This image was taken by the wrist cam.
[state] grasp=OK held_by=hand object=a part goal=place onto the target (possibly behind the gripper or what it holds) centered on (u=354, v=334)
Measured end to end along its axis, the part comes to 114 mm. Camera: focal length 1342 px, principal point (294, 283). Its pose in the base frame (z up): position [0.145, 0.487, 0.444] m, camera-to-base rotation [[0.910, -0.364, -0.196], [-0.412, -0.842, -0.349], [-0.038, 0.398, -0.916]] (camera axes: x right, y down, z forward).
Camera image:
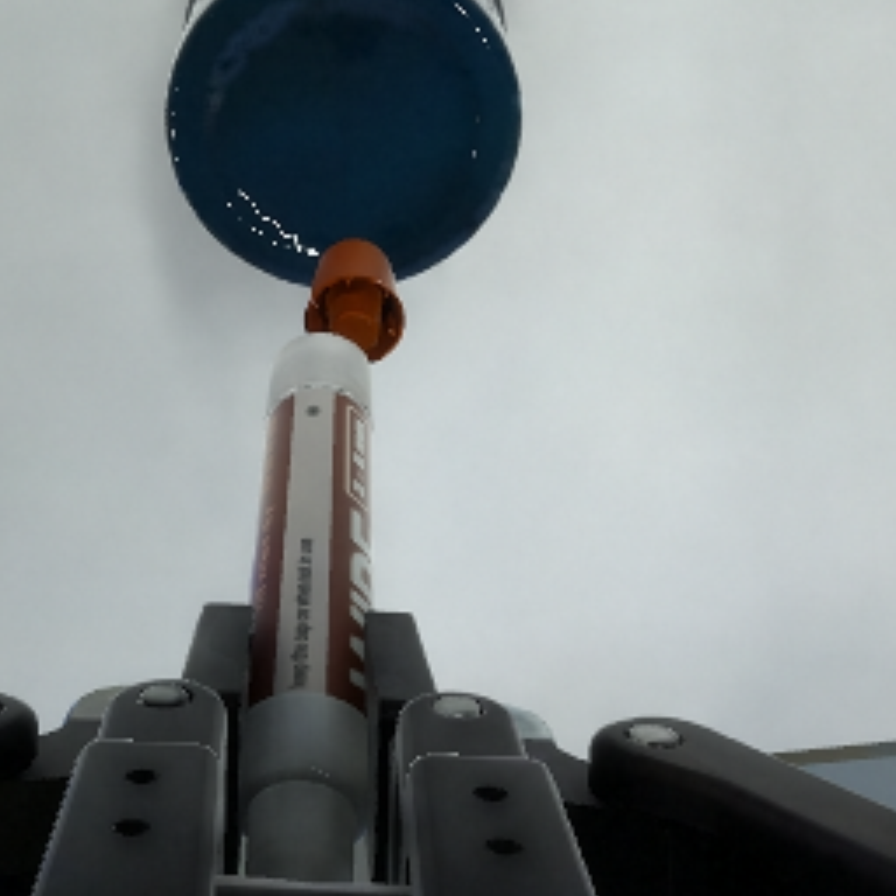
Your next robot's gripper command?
Tilt the part's tail end 6 degrees toward the camera, pivoting on its leading end. Shift the part 5.8 mm right and 3.0 mm toward the camera. Then slide it straight on.

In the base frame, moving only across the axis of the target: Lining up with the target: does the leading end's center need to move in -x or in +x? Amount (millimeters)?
+x, 6.5 mm

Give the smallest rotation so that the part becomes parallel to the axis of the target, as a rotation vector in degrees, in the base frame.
[-6, 3, 0]

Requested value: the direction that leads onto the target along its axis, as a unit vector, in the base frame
[0.00, 0.00, -1.00]

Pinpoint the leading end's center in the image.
(321, 375)

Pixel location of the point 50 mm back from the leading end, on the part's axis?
(312, 569)

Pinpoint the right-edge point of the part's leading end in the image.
(372, 376)

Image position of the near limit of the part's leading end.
(321, 331)

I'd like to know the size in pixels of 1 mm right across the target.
5.5

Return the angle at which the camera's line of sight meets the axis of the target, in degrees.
26 degrees

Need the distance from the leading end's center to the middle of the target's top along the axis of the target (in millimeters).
10.3 mm

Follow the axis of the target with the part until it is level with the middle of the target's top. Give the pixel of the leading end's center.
(322, 349)

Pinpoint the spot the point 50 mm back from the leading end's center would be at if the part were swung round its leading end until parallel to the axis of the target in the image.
(314, 538)

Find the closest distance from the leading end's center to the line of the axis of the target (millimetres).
6.6 mm
